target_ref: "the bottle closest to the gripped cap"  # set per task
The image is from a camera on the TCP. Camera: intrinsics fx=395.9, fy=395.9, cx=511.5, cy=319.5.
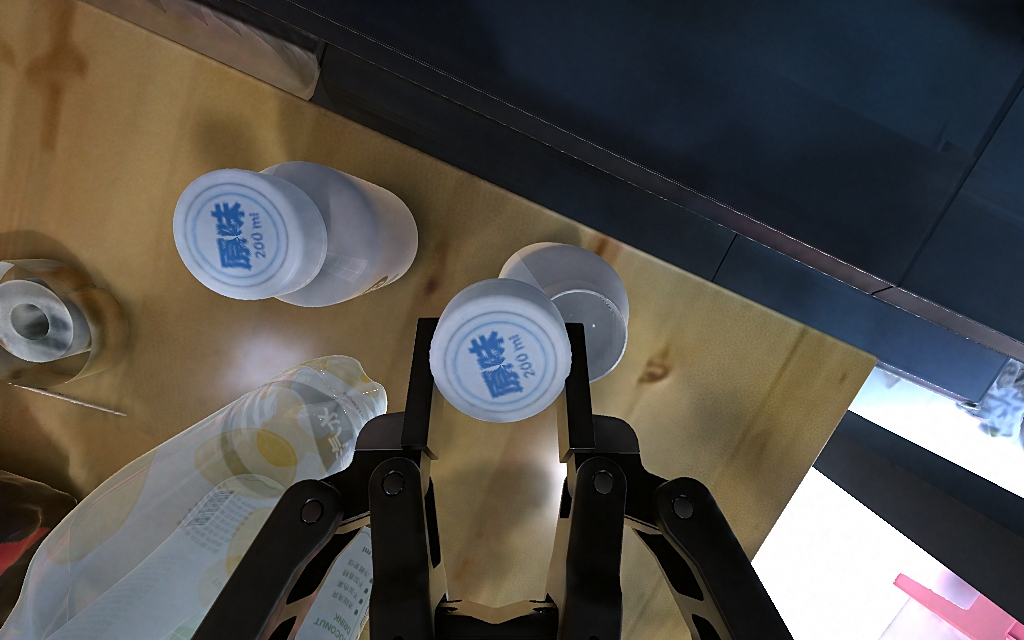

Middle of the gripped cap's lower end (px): (501, 339)
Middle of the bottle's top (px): (577, 337)
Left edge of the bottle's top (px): (526, 337)
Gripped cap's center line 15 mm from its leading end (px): (500, 361)
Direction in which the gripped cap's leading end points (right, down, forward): [-0.01, -0.35, 0.94]
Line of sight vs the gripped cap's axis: 23°
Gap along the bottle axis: 6.0 mm
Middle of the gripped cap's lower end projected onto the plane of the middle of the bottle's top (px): (501, 335)
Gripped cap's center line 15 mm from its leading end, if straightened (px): (500, 353)

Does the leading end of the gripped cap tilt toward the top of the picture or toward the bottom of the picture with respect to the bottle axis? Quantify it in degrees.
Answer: Up, 9°

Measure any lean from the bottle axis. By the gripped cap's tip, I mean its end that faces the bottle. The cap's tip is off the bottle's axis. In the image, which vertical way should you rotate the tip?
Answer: Down

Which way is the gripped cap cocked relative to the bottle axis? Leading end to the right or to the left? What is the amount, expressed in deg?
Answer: 0°

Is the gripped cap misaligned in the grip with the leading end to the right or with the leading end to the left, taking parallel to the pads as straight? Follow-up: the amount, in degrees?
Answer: 0°
